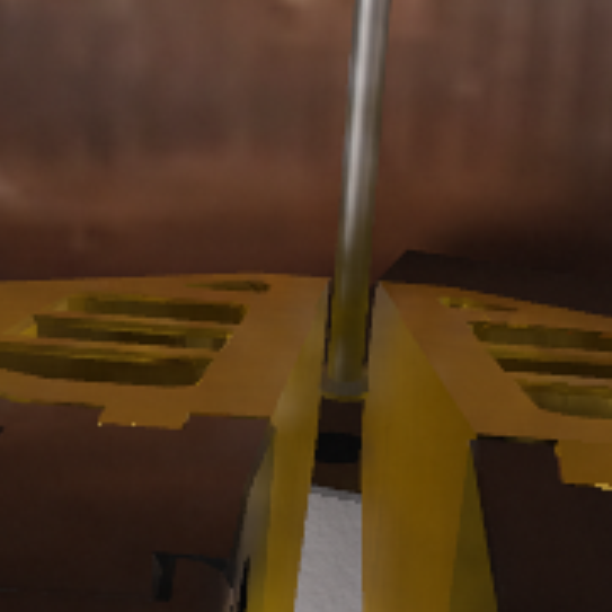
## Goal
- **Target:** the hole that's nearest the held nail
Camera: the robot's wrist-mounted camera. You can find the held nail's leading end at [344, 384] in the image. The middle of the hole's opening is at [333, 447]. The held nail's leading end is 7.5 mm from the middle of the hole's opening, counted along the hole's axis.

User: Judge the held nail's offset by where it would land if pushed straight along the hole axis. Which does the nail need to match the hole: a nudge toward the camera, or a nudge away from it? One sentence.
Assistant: It needs a nudge away from the camera.
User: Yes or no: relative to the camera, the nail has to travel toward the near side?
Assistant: No
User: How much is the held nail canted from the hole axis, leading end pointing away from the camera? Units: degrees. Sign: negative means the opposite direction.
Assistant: 6
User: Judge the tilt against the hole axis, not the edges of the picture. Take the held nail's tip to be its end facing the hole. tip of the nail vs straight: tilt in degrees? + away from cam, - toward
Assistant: +6°
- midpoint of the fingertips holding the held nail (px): [344, 358]
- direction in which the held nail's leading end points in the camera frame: [-0.09, 0.89, 0.45]
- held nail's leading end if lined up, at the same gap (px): [339, 356]
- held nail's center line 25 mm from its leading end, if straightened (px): [366, 51]
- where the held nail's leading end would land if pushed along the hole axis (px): [337, 477]
